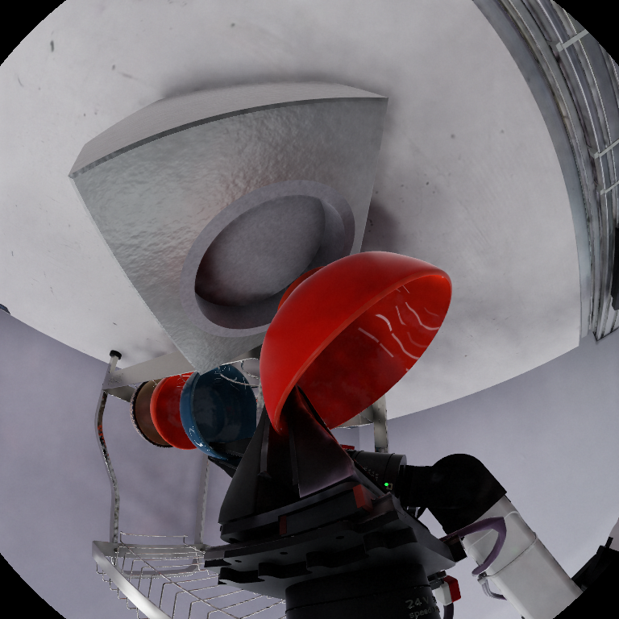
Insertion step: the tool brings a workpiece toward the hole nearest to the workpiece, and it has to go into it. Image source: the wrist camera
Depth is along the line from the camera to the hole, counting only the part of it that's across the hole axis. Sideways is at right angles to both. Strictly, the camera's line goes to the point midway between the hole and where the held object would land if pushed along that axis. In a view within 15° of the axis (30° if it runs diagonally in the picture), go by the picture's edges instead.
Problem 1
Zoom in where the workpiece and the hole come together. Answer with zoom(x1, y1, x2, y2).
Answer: zoom(180, 100, 470, 390)
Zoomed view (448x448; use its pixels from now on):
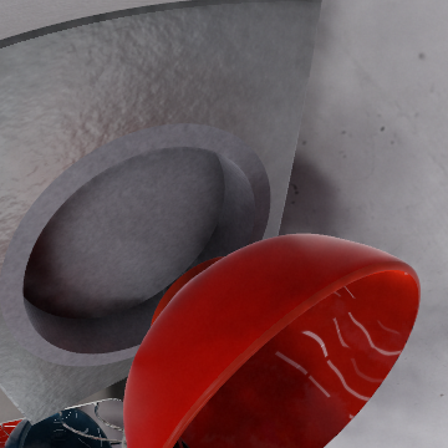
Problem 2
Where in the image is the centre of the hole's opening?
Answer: (150, 265)
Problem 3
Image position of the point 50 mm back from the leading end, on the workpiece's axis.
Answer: (289, 399)
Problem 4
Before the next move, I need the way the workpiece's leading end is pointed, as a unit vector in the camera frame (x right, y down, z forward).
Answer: [-0.54, -0.60, 0.59]
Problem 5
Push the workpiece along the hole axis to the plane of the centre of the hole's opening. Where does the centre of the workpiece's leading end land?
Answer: (195, 296)
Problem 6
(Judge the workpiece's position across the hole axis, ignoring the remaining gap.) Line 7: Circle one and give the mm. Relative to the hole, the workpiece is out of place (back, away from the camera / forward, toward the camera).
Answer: Back, away from the camera, 33.2 mm
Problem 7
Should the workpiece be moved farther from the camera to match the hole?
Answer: No
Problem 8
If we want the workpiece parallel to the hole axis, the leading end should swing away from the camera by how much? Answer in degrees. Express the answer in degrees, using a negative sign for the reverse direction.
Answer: -8
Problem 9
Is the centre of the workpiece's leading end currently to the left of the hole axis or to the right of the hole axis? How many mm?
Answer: right, 6.0 mm
